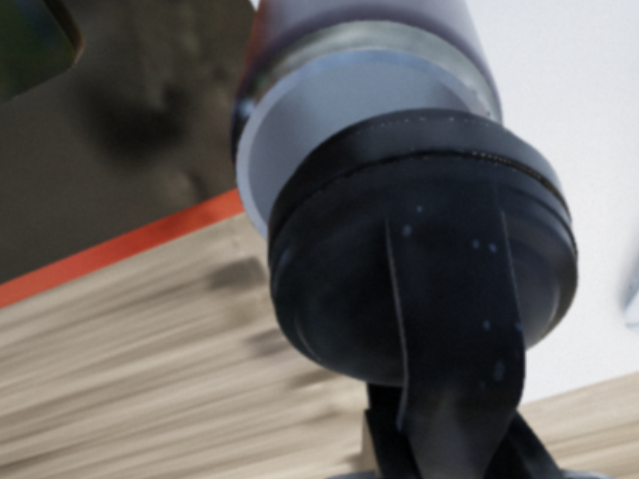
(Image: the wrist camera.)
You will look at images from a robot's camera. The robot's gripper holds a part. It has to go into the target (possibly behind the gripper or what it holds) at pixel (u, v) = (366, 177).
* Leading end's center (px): (410, 210)
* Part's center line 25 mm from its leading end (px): (420, 283)
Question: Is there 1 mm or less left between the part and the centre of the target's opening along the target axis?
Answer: No
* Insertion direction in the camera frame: [0.04, -0.64, 0.76]
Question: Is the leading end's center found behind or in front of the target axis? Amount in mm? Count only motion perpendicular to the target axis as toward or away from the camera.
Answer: 1 mm in front
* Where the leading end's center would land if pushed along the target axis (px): (405, 171)
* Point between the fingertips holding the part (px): (435, 446)
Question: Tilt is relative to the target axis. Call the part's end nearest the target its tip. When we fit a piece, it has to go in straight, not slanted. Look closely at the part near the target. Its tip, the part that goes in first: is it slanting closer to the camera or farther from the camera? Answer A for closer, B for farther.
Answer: A
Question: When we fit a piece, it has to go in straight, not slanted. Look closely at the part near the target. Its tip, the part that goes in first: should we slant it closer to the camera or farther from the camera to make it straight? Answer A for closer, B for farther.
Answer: B
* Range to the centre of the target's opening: 22.6 cm
